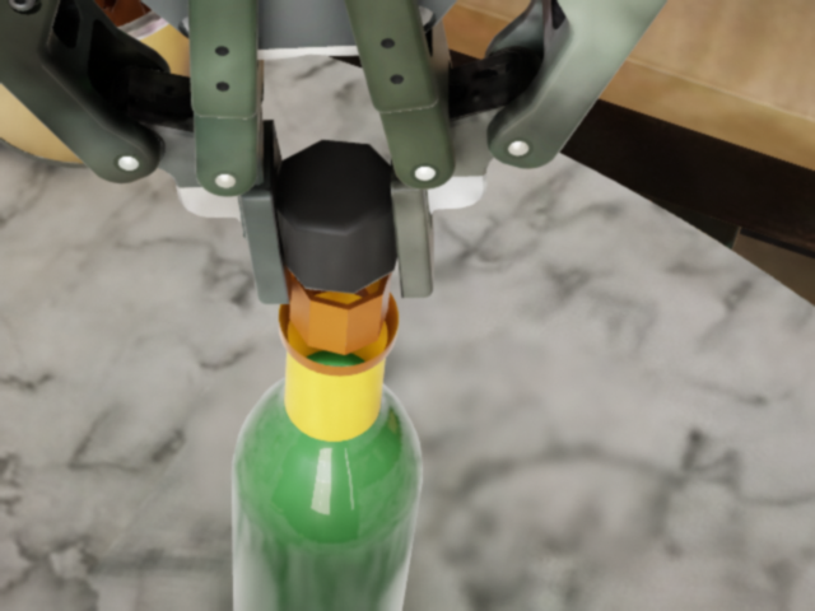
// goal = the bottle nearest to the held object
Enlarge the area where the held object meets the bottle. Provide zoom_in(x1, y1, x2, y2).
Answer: zoom_in(250, 160, 460, 370)
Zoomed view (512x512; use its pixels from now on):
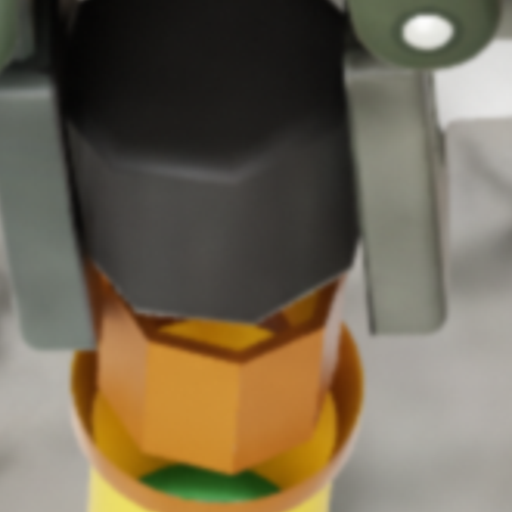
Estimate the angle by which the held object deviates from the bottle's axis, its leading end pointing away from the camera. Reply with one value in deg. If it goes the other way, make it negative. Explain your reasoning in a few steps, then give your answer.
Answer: If it were straight, the held object would be seen about 36° from end-on
It's seen about 41° from end-on
Its rear end leans 41 - 36 = 5° further from the camera, so its leading end points nearer to the camera
=> -5
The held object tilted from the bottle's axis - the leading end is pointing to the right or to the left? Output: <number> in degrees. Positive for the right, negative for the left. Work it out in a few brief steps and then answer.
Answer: Leading end at (225, 217)
20 mm back along its center line: (205, 64)
If it were straight, that would be at (235, 79)
The difference has a component of 30.4 px to the left
At about 11.89 px/mm, that's 30.4 / 11.89 = 2.6 mm
Its rear end leans asin(2.6 / 20) = 7° that way, so its leading end points to the right
=> +7
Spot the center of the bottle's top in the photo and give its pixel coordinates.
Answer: (226, 261)
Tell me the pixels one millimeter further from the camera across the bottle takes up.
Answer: 9.2
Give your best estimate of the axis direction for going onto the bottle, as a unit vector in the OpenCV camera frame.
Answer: [-0.07, 0.56, 0.83]
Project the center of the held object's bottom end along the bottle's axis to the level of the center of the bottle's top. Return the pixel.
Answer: (222, 258)
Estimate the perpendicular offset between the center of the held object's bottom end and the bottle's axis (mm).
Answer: 0.5 mm
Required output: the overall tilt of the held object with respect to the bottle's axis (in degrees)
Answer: 9°
